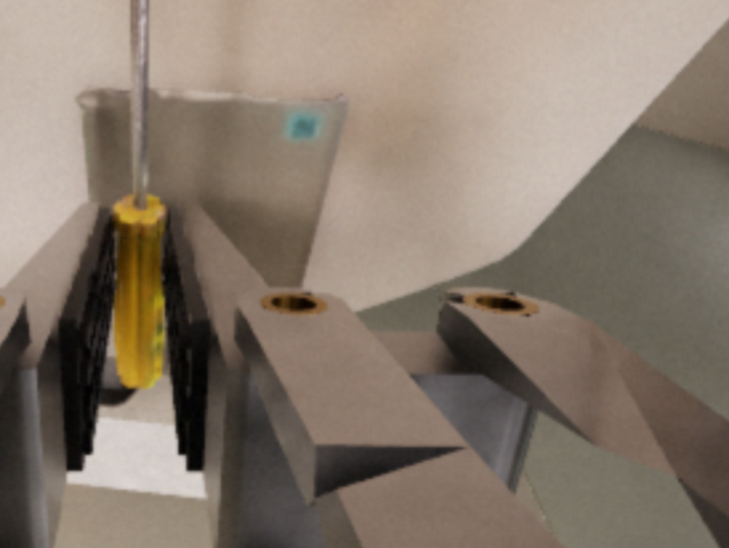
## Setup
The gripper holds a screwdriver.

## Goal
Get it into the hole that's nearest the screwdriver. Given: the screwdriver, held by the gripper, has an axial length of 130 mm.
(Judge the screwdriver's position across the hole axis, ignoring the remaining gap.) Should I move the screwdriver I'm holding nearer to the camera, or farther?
I should move it farther.
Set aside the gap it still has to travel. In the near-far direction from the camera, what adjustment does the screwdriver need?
Move it farther from the camera.
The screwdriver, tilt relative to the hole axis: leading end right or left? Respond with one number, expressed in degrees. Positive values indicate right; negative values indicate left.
0
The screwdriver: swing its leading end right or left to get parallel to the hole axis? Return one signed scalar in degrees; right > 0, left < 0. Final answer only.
0
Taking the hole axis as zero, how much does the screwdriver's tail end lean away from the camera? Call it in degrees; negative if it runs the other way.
-1
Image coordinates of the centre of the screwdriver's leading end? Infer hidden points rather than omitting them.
(139, 375)
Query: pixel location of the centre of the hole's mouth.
(107, 379)
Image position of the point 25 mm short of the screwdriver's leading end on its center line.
(139, 314)
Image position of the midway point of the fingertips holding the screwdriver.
(139, 253)
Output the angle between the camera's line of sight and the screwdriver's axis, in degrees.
38°
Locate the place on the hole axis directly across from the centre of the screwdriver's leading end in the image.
(107, 371)
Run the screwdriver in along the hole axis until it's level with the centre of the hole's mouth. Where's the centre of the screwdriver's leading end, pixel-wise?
(139, 383)
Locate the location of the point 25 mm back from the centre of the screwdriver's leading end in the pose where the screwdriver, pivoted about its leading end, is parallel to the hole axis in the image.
(139, 312)
